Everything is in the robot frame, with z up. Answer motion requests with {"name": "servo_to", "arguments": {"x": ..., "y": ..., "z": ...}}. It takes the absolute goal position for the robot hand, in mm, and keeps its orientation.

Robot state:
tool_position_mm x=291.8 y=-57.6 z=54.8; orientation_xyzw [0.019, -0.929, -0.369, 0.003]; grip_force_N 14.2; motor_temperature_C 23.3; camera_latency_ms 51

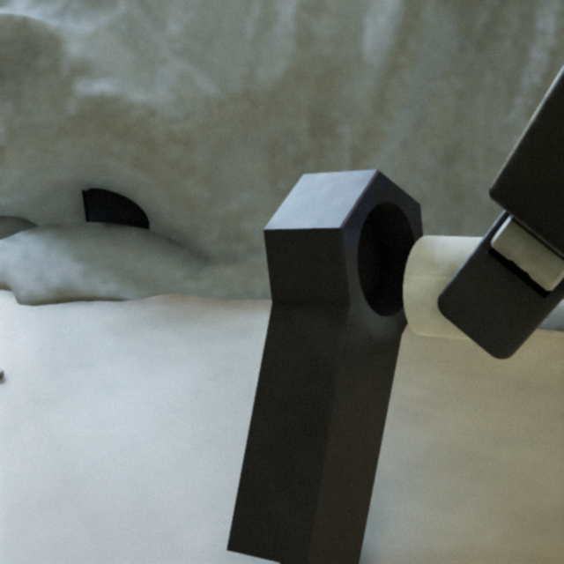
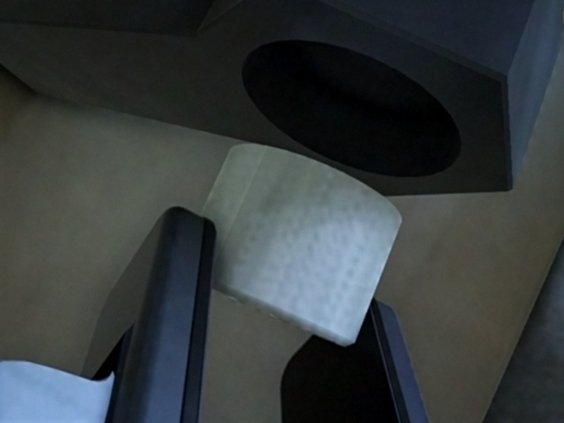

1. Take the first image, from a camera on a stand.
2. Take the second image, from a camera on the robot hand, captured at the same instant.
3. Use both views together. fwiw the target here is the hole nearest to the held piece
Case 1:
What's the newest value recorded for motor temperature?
23.3 C
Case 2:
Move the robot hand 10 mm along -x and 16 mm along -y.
{"name": "servo_to", "arguments": {"x": 281.8, "y": -73.6, "z": 54.8}}
